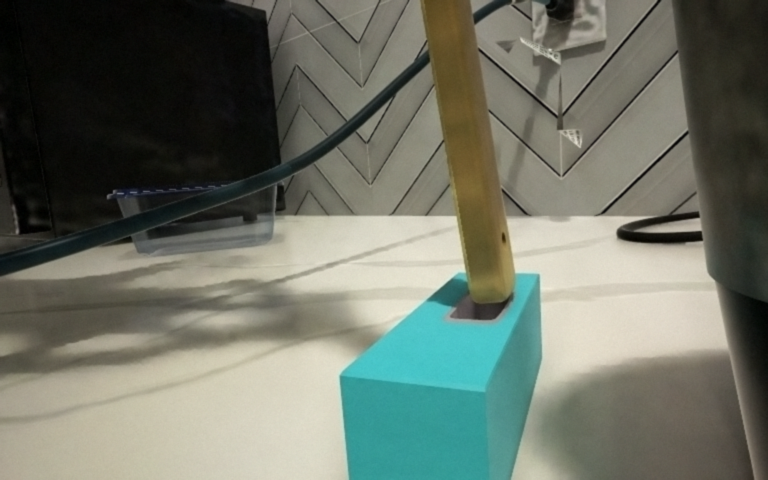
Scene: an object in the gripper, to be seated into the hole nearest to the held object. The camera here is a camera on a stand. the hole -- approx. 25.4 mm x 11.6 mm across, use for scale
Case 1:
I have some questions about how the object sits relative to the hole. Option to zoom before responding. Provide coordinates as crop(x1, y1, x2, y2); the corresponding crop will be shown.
crop(280, 0, 650, 370)
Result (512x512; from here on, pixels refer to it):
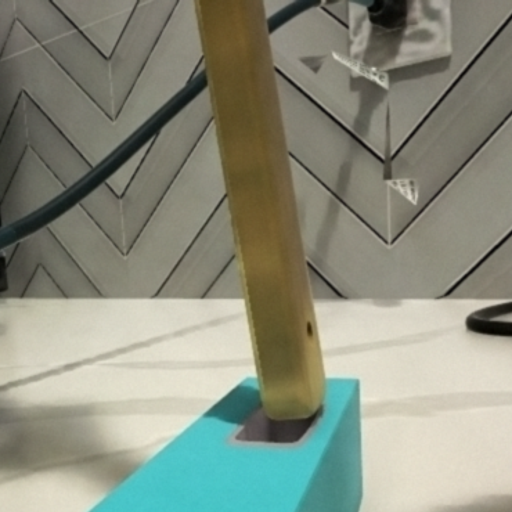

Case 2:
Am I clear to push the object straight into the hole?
Not yet. Swing the object's top 6 degrees right and 2 degrees to the near side, pivoting on its lower end. Shift the object 3.6 mm left and 3.0 mm to the near side. Then push it straight in.
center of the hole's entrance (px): [281, 421]
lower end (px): [300, 409]
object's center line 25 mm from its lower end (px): [279, 279]
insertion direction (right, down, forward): [0.08, 0.99, 0.14]
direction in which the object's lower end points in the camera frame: [0.17, 0.98, 0.08]
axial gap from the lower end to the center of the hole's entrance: 1.3 mm
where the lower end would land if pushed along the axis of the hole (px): [300, 416]
